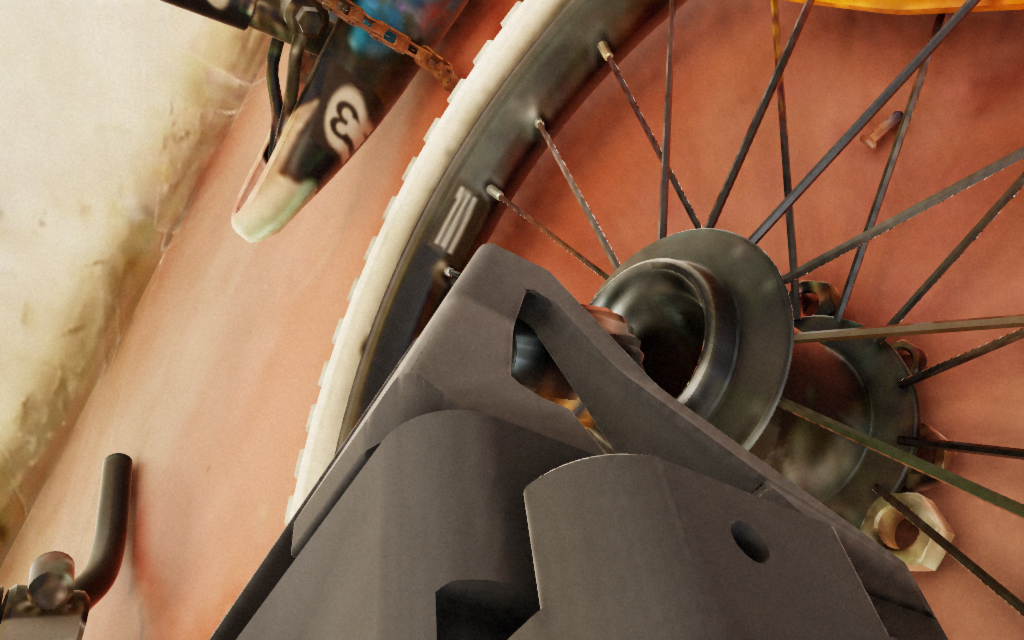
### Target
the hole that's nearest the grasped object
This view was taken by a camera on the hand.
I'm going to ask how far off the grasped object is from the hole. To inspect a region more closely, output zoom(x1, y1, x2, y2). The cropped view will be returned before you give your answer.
zoom(460, 270, 830, 640)
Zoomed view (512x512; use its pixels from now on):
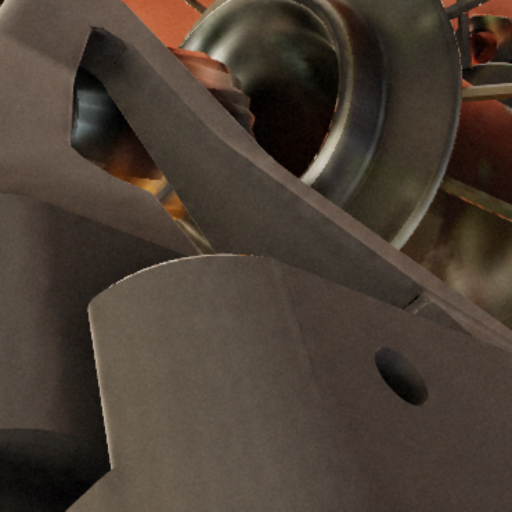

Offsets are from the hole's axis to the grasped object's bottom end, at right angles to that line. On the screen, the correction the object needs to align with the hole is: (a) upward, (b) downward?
(a) upward

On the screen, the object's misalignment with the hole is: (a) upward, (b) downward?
(b) downward

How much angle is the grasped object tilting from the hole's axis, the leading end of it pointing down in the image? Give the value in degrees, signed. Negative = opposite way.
-12

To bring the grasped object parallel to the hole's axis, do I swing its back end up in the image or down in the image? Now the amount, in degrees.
Up, 12°

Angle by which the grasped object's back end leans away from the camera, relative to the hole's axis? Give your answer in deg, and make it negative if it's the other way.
-7

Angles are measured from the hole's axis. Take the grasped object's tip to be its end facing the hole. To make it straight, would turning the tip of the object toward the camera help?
Yes
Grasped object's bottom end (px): [197, 136]
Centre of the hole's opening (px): [238, 104]
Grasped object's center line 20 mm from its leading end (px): [94, 123]
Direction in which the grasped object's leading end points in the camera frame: [0.75, 0.12, 0.65]
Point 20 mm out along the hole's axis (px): [139, 54]
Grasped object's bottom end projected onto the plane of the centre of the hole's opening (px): [216, 145]
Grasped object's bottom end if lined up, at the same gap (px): [219, 94]
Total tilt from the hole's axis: 14°
